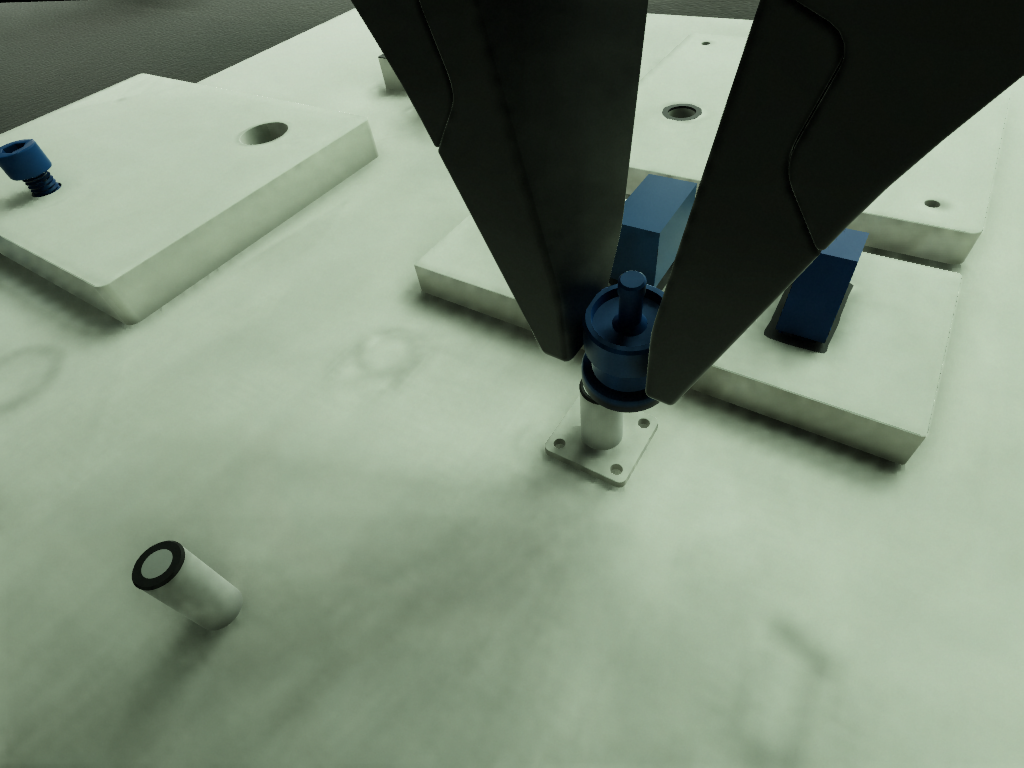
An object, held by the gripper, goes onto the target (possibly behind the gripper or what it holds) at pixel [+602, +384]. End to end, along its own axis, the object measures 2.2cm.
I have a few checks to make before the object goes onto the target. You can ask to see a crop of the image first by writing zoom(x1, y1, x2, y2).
zoom(430, 180, 780, 530)
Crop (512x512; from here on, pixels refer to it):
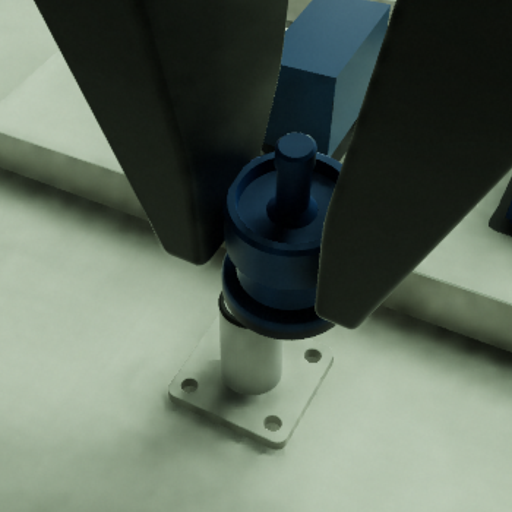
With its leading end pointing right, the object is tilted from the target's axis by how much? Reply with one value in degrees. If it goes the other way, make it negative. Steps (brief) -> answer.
Leading end at (287, 286)
20 mm back along its center line: (294, 161)
If it were straight, that would be at (297, 140)
The difference has a component of 2.4 px left
At about 11.28 px/mm, that's 2.4 / 11.28 = 0.2 mm
Its top leans asin(0.2 / 20) = 1° that way, so its leading end points right
Answer: +1
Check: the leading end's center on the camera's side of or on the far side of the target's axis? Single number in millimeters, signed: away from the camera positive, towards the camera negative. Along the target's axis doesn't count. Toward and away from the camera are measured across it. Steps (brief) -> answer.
Leading end at (287, 286), target at (252, 299)
Gap along the axis ≈ 8.6 mm
Pushed straight on, it lands at (284, 334)
Its miss has a component of 33.2 px towards the camera
Scale that way ≈ 6.38 px/mm
Offset = 33.2 / 6.38 = 5.2 mm
Answer: -5.2
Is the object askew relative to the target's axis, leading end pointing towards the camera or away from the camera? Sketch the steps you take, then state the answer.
If it were straight, the object would be seen about 42° from end-on
It's seen about 34° from end-on
Its top leans 42 - 34 = 8° towards the camera, so its leading end points away from the camera
Answer: Away
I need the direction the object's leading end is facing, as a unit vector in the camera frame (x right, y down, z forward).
[0.14, 0.55, 0.83]
